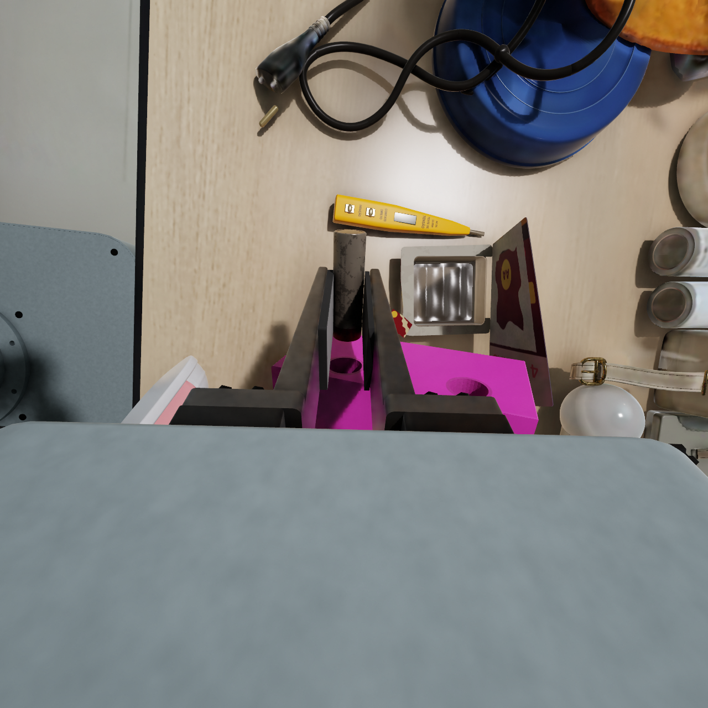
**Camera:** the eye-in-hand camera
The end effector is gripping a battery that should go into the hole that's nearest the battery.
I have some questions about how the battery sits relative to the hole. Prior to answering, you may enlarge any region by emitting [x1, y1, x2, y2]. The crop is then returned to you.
[270, 240, 450, 420]
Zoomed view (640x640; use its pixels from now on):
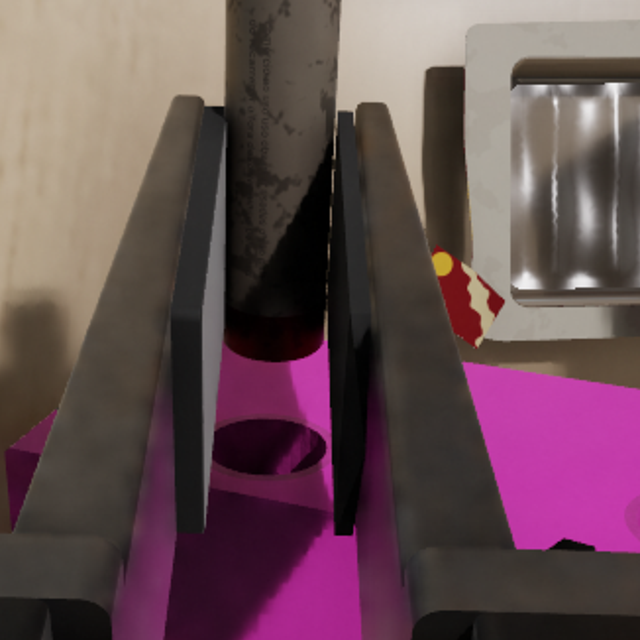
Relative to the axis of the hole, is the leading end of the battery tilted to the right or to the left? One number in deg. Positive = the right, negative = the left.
-1
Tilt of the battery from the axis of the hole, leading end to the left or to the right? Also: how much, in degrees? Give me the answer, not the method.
1° left
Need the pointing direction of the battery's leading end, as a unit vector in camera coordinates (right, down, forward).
[-0.04, 0.89, 0.46]
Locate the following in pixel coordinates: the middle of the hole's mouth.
(266, 445)
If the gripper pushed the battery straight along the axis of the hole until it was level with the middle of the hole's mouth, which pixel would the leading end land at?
(271, 439)
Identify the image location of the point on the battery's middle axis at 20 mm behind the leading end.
(276, 211)
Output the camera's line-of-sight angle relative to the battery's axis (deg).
65
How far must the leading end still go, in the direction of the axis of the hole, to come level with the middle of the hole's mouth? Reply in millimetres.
14 mm
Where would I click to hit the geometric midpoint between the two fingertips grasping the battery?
(277, 205)
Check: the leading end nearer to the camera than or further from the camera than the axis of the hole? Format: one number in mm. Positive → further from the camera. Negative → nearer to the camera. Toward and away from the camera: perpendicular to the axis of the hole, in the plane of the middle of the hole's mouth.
+2
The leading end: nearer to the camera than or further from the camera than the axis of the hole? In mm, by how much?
2 mm further
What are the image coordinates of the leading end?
(272, 349)
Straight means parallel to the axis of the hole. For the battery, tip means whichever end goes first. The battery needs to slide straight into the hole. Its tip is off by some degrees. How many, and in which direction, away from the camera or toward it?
2 degrees, away from the camera.
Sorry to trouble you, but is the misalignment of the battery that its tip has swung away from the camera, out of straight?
Yes
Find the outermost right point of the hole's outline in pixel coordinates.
(327, 446)
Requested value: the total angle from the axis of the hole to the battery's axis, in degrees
2
